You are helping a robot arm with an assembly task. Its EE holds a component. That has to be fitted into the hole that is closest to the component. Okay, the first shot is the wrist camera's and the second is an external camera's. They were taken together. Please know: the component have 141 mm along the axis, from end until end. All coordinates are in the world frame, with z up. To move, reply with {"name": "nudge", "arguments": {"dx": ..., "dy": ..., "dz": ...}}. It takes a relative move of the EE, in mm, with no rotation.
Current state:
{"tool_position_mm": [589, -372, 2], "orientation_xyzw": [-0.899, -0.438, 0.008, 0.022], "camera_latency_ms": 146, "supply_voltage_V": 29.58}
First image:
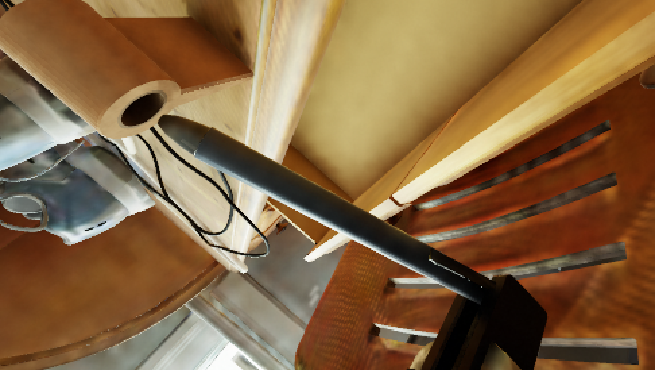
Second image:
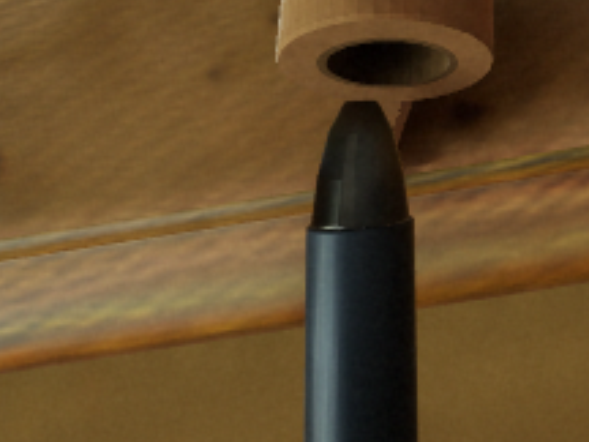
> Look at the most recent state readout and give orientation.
[-0.899, -0.438, 0.008, 0.022]
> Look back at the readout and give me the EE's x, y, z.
[589, -372, 2]
